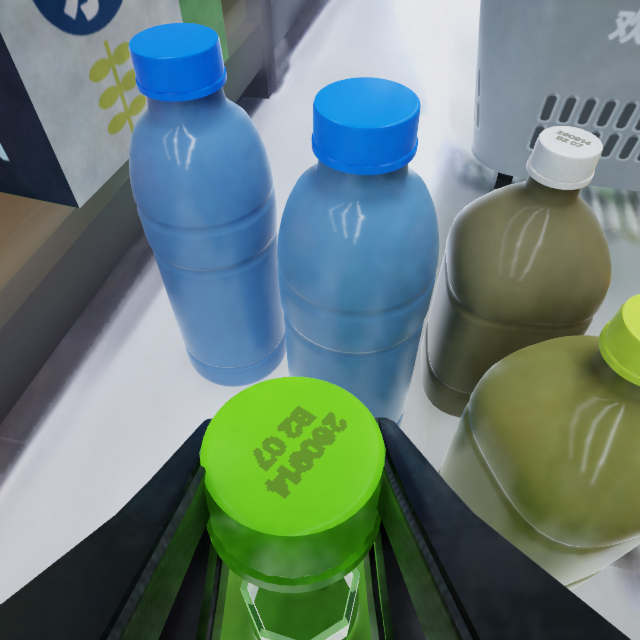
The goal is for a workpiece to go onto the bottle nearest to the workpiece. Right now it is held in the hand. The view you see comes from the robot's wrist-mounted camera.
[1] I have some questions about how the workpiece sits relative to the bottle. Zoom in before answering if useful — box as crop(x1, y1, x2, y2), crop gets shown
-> crop(160, 270, 530, 640)
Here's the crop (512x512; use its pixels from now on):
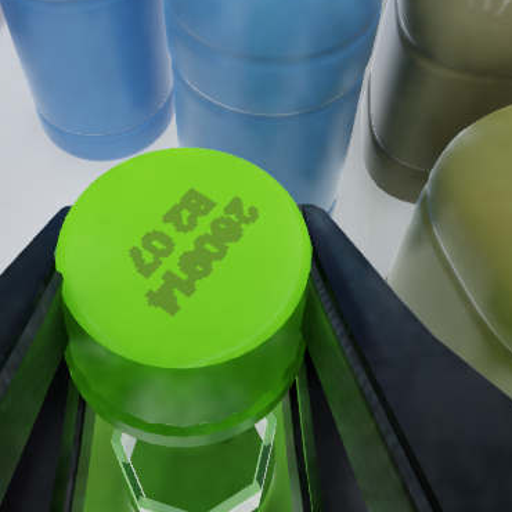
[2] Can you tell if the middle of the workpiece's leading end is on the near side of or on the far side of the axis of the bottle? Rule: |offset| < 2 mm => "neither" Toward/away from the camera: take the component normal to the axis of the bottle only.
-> far side
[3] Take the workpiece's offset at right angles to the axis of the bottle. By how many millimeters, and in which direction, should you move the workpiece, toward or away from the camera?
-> 7 mm toward the camera
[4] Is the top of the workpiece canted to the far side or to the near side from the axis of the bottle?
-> far side
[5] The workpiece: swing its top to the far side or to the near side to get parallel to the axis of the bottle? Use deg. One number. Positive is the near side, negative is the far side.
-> 6.4
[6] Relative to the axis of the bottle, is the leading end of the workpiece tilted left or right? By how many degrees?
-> left, 2.8°
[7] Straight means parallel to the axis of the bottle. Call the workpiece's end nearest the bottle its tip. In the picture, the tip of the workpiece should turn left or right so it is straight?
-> right
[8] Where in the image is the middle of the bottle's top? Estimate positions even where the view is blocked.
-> (194, 430)
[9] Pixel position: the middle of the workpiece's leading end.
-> (186, 317)
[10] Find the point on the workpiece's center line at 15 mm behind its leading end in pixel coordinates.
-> (184, 255)
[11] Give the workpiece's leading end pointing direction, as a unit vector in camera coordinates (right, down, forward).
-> [-0.02, 0.73, 0.68]
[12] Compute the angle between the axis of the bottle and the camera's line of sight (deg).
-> 13.5°
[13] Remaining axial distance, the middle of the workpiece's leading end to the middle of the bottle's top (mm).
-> Hard to tell from nearly end-on: roughly 21 to 34 mm. A look from the side would help.
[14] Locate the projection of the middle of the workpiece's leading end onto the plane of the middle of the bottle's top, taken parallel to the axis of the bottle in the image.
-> (193, 379)
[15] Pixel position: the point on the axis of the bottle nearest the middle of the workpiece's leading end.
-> (186, 376)
